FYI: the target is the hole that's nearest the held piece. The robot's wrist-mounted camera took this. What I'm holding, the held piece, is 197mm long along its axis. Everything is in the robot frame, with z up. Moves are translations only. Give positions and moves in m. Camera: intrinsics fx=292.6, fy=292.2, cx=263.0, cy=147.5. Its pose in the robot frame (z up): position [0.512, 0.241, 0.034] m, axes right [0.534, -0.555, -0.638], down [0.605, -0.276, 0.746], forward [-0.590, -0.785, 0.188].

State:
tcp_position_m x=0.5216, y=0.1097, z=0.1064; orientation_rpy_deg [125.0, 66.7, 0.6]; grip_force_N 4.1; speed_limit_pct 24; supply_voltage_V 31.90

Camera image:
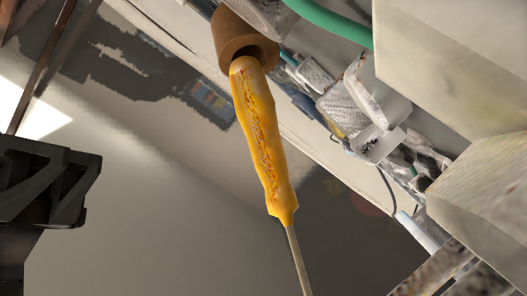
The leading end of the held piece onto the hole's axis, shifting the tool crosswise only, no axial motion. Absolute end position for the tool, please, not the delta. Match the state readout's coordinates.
x=0.5231, y=0.1074, z=0.1030

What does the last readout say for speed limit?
24%

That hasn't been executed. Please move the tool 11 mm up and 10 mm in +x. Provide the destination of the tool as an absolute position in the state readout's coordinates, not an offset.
x=0.5316, y=0.1097, z=0.1174
